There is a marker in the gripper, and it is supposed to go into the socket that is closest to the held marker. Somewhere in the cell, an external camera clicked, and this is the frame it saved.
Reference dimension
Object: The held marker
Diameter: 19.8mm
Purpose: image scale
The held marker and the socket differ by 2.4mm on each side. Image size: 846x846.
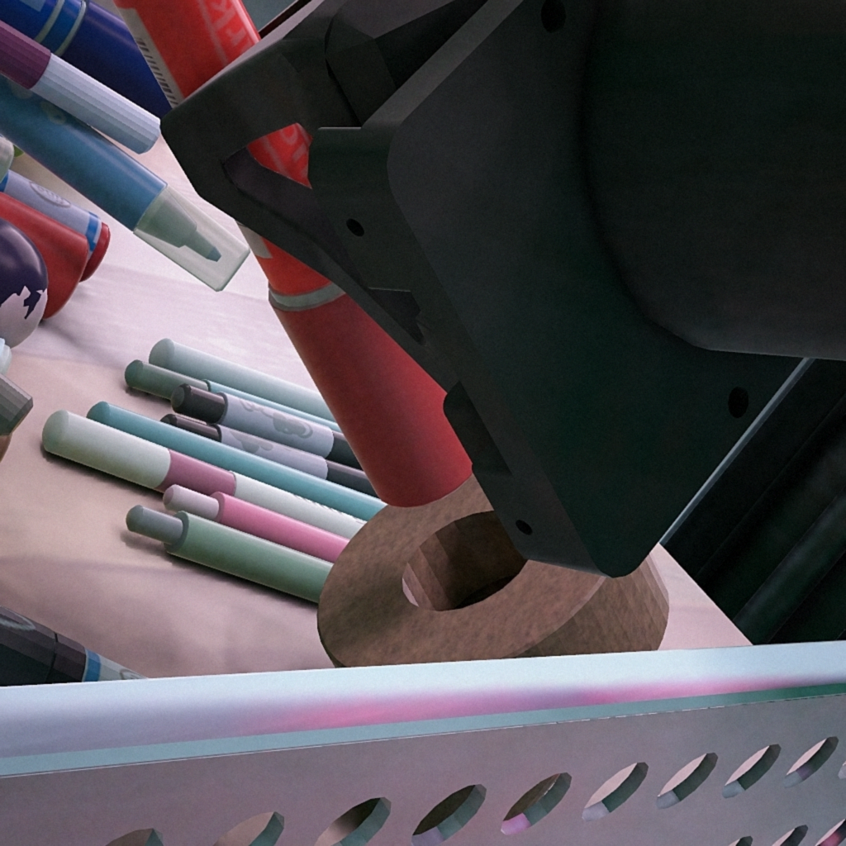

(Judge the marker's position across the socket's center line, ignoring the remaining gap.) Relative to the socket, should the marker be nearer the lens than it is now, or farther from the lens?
Nearer
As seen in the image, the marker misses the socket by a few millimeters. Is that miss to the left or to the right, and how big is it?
To the right, 1.7 mm
